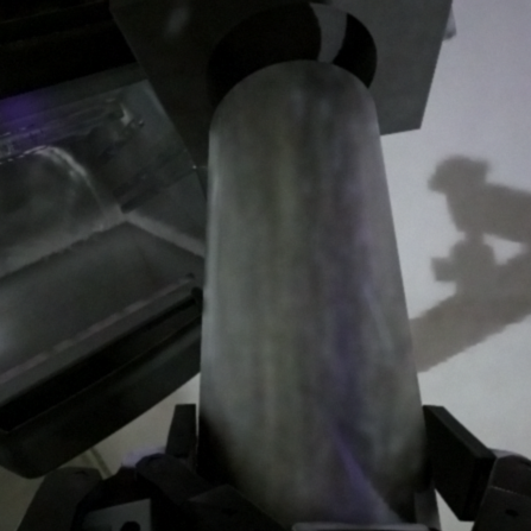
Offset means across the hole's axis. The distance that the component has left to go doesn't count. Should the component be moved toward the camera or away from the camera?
toward the camera
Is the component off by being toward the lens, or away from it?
Away from the lens, 3 mm.
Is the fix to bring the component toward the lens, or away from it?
Toward the lens, 3 mm.
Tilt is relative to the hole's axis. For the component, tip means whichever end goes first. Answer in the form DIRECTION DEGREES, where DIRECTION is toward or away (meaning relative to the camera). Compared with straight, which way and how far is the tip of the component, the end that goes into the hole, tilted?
away 9
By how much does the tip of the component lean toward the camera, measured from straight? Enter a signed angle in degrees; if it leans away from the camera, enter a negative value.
-9°
